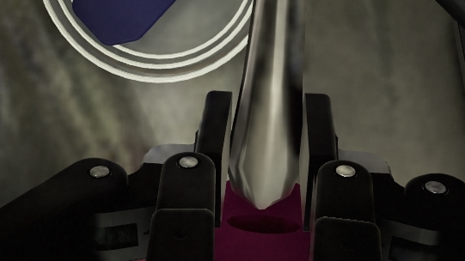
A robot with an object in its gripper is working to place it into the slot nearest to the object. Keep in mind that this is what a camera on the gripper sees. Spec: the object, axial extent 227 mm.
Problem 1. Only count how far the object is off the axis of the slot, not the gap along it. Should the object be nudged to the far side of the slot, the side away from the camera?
Yes
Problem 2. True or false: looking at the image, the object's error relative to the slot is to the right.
False
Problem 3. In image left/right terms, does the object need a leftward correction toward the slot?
No
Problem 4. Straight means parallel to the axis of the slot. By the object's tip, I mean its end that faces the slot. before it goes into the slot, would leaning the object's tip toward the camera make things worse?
yes
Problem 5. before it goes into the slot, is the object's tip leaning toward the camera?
yes
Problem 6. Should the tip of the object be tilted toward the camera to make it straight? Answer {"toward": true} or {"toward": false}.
{"toward": false}
